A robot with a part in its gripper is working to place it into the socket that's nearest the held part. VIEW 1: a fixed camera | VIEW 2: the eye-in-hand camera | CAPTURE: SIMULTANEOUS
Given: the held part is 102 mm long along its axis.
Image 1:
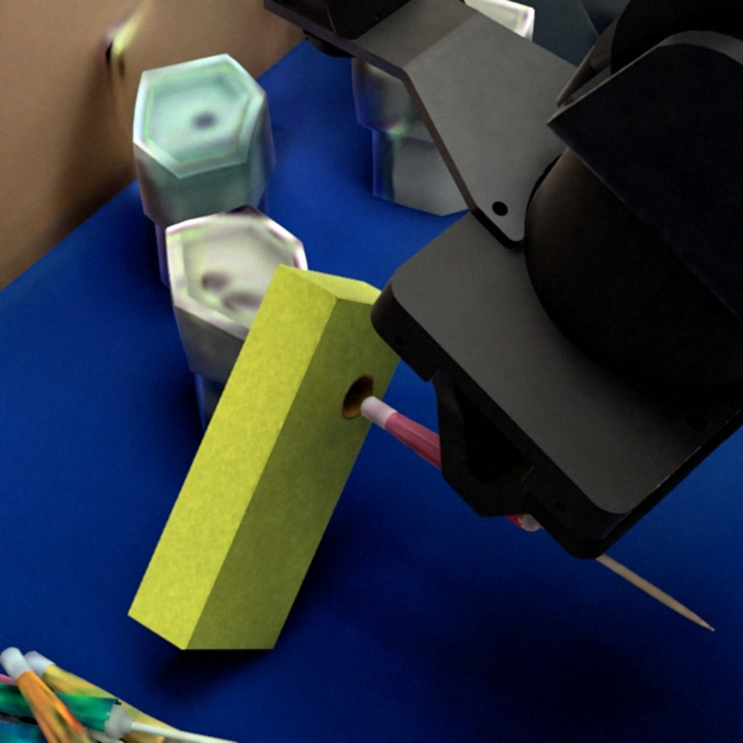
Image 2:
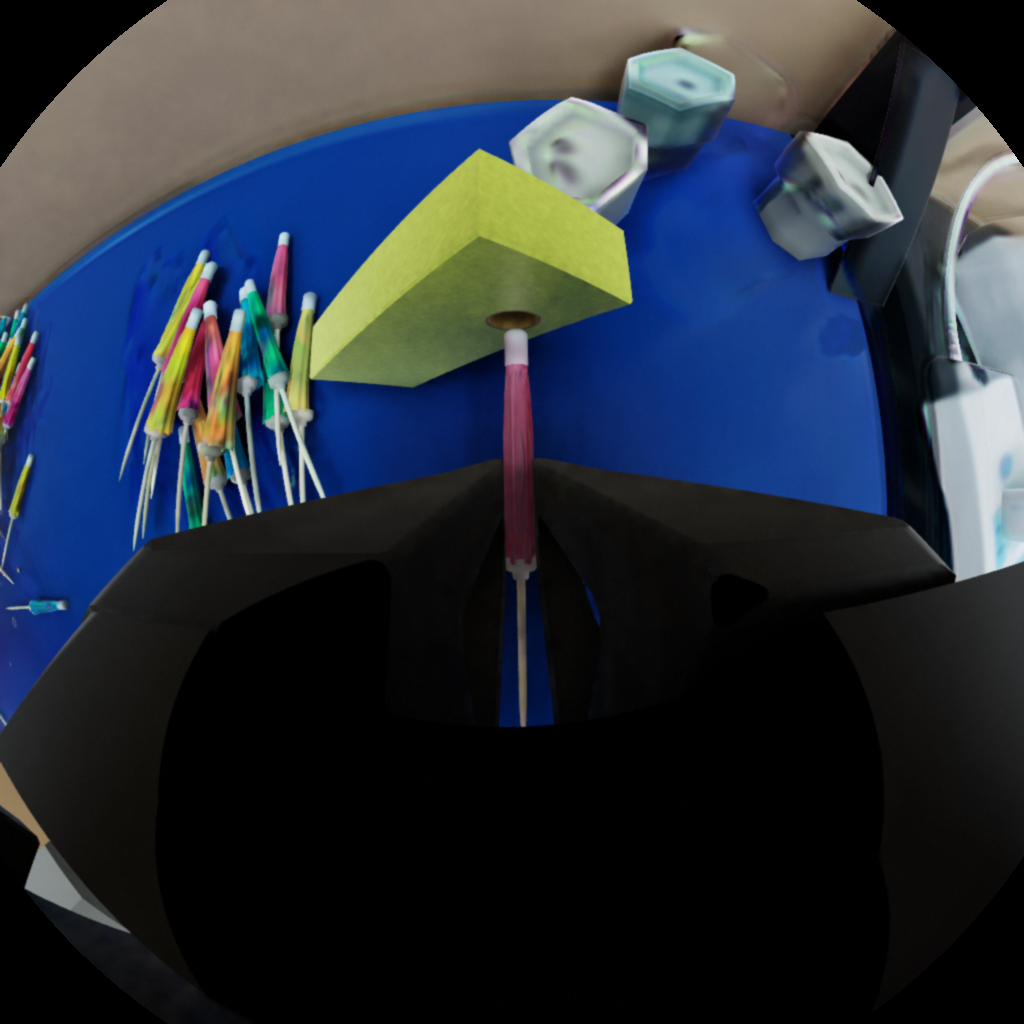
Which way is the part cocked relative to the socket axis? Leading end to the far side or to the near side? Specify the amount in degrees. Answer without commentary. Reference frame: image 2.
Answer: near side, 5 degrees

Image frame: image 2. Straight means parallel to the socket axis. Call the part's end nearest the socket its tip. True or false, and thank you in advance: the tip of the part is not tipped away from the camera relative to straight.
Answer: True
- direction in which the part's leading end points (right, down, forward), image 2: [-0.02, -0.99, -0.16]
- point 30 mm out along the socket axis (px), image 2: (517, 457)
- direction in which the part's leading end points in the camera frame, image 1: [-0.76, -0.49, 0.44]

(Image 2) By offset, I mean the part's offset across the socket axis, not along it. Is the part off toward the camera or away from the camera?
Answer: away from the camera
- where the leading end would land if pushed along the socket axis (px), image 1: (359, 400)
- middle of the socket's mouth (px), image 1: (357, 396)
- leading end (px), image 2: (515, 329)
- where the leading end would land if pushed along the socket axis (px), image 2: (515, 323)
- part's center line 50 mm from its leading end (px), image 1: (529, 511)
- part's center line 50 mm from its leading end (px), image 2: (520, 555)
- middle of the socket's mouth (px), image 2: (513, 320)
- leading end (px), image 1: (364, 403)

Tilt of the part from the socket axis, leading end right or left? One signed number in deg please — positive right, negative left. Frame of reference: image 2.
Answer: 0

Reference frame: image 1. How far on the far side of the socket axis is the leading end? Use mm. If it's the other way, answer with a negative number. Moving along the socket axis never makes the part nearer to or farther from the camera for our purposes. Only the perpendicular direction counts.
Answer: 1.6

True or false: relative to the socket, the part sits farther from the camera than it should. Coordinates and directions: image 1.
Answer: True
